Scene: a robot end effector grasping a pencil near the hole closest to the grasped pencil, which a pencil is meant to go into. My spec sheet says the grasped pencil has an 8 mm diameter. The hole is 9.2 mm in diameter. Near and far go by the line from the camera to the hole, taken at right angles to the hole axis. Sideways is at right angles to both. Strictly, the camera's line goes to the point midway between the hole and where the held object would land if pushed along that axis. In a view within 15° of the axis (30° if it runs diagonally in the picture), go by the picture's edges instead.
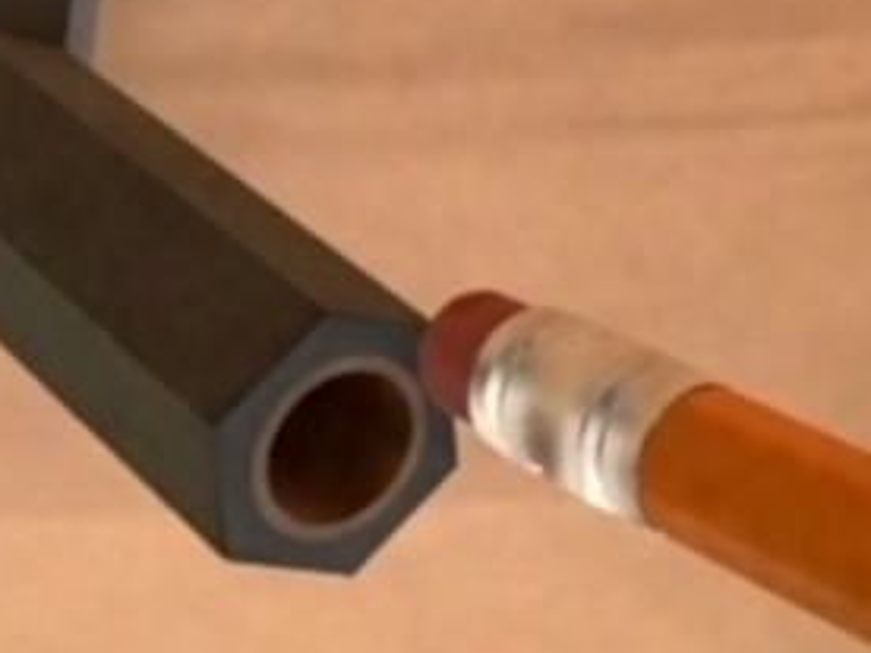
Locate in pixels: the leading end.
(464, 347)
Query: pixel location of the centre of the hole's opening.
(341, 448)
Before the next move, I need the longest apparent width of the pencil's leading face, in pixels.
130 px
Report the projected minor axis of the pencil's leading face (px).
96 px
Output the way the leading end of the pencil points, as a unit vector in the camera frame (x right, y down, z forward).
[-0.62, -0.20, 0.76]
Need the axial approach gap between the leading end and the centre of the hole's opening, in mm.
6.9 mm
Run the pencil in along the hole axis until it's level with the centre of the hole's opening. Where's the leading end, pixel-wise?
(394, 294)
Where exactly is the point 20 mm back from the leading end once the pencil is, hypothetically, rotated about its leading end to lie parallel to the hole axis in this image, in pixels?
(700, 522)
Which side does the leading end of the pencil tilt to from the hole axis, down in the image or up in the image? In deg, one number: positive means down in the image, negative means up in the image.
7
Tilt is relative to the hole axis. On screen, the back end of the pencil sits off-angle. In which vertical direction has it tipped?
Up
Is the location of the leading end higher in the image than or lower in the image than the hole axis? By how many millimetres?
higher, 8.2 mm
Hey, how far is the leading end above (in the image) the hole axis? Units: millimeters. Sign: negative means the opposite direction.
8.2
